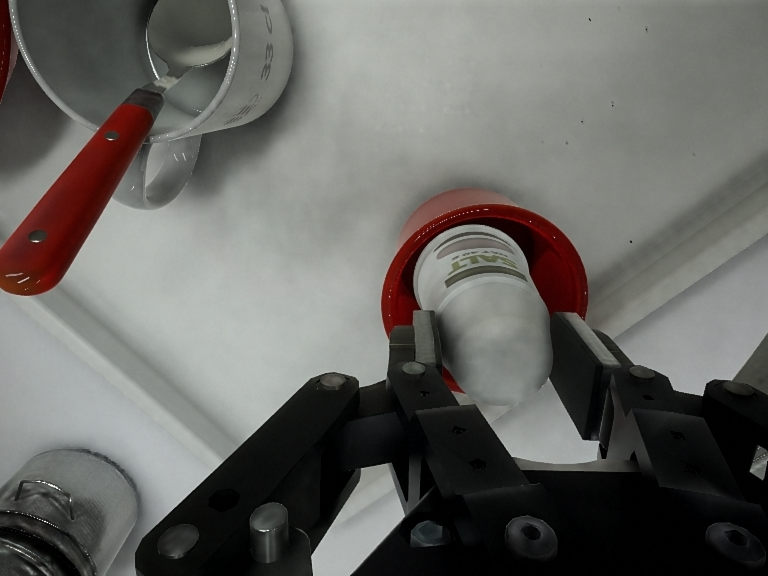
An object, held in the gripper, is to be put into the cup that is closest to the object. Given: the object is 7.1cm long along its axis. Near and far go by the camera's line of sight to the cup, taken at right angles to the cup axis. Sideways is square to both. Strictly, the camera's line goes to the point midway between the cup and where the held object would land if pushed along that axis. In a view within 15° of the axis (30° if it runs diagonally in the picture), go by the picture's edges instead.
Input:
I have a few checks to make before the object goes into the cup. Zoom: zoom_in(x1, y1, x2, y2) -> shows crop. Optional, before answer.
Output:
zoom_in(260, 30, 700, 470)
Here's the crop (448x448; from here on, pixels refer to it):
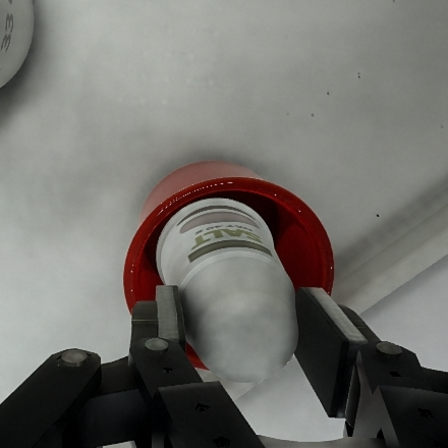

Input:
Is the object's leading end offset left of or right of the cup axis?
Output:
Left

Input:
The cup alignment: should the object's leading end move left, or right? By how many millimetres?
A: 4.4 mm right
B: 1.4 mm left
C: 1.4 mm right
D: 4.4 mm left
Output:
C

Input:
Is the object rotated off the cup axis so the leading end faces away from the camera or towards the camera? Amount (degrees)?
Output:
1° towards

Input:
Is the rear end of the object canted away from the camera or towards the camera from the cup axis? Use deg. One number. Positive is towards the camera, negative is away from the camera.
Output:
-1

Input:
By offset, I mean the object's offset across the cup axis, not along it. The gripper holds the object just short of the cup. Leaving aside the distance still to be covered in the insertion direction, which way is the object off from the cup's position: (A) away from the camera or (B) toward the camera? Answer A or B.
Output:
B

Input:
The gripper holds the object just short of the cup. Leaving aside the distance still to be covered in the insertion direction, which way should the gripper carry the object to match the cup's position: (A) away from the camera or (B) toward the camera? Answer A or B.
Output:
A
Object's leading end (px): (214, 254)
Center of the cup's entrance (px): (227, 280)
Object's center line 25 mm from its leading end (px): (223, 279)
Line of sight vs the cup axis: 24°
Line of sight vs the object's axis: 22°
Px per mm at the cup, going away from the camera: 2.1
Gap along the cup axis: 19.9 mm
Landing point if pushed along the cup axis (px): (208, 238)
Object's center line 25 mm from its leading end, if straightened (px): (223, 278)
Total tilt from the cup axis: 1°
